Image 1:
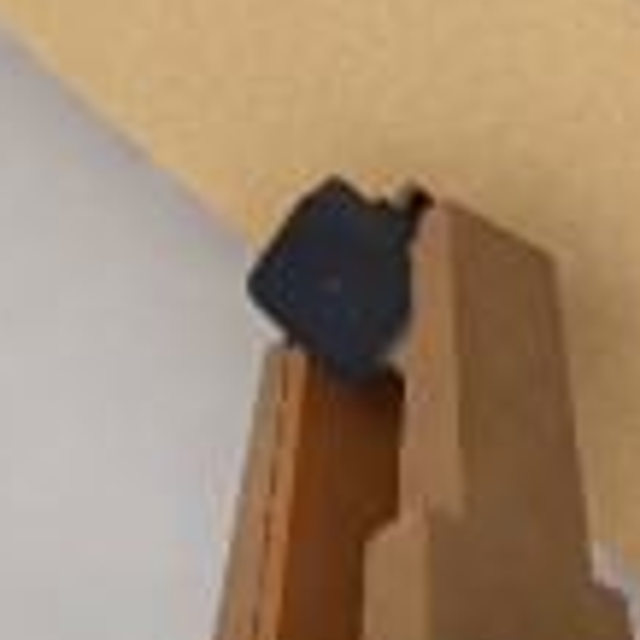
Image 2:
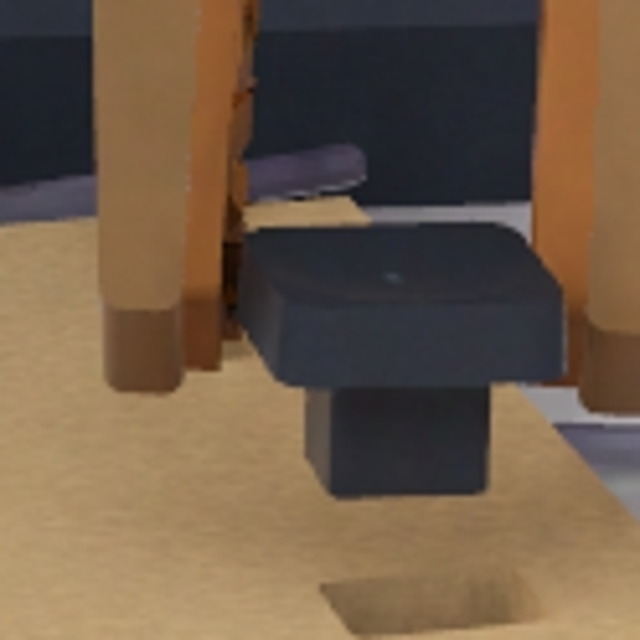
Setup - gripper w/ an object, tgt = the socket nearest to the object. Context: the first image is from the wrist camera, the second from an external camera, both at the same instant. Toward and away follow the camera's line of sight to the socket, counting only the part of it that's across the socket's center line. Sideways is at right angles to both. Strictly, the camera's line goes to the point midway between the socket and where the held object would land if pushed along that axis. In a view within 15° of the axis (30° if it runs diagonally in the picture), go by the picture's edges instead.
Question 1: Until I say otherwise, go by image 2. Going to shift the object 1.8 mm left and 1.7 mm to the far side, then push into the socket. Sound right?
Not yet. That move goes the wrong way. Swing the object's back end 4° left, pivoting on its leading end. Shift the object 1.8 mm right and 1.7 mm to the far side. Then slide it straight in.
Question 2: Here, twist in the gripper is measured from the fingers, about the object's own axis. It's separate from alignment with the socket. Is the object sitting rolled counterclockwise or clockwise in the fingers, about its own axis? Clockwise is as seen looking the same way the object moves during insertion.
Counterclockwise
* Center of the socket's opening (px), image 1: (421, 246)
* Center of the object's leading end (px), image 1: (390, 249)
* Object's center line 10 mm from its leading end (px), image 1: (338, 285)
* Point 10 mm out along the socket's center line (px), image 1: (379, 279)
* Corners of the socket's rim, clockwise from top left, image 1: (408, 177), (486, 242), (434, 314), (359, 250)
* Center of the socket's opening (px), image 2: (434, 601)
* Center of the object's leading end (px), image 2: (395, 472)
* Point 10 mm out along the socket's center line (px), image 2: (427, 422)
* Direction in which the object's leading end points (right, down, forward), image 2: [-0.05, 0.96, 0.27]
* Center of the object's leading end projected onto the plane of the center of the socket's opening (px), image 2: (400, 612)
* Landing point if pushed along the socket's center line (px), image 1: (422, 224)
